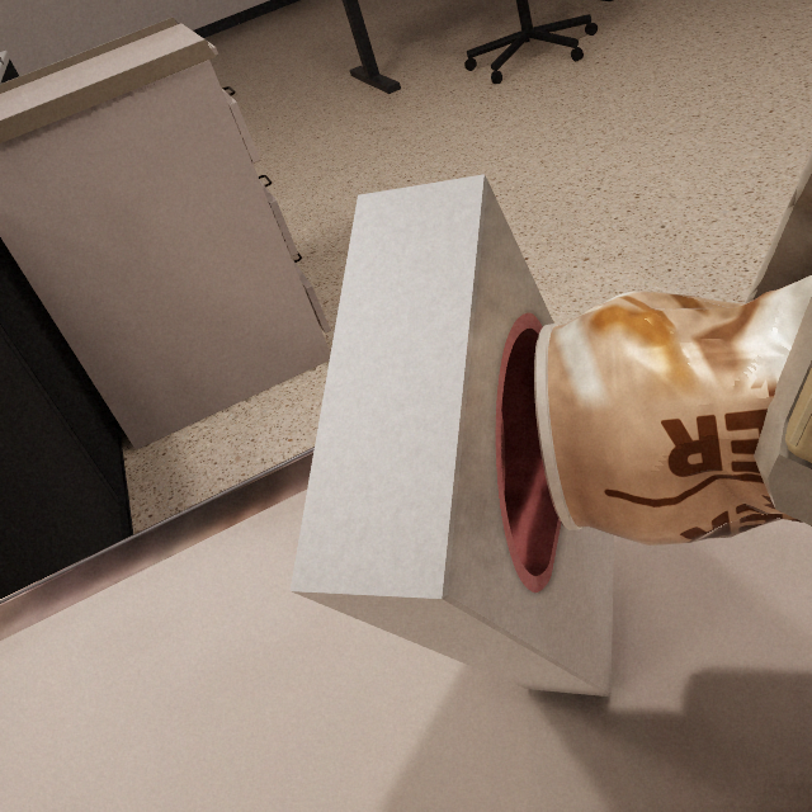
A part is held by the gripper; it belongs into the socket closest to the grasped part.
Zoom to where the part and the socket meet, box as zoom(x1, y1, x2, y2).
zoom(362, 220, 812, 670)
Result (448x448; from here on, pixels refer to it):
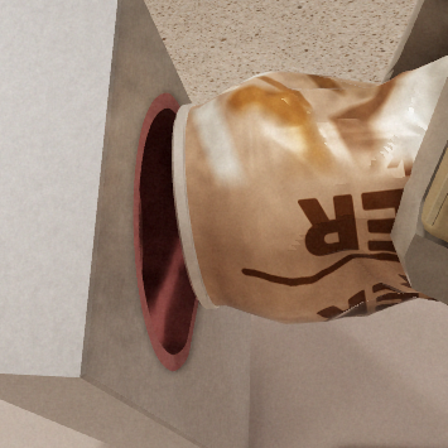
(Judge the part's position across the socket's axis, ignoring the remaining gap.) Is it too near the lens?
No
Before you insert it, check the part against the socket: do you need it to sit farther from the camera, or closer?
Closer
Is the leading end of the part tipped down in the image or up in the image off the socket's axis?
down
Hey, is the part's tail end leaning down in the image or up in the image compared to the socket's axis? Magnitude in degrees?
up, 4 degrees
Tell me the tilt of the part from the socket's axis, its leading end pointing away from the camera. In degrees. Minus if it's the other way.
-2
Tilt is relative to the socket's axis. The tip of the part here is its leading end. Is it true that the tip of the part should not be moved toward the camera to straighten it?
Yes
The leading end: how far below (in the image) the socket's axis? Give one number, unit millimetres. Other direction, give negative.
-6
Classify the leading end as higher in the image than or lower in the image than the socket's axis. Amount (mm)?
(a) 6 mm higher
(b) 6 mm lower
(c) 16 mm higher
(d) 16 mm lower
a
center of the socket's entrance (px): (173, 229)
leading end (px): (195, 206)
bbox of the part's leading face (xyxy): [171, 105, 215, 309]
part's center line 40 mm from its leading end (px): (353, 189)
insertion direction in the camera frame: [-0.92, 0.05, 0.39]
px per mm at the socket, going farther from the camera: 0.9
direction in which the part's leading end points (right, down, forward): [-0.93, 0.12, 0.36]
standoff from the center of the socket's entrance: 5 mm
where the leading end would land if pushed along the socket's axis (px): (177, 207)
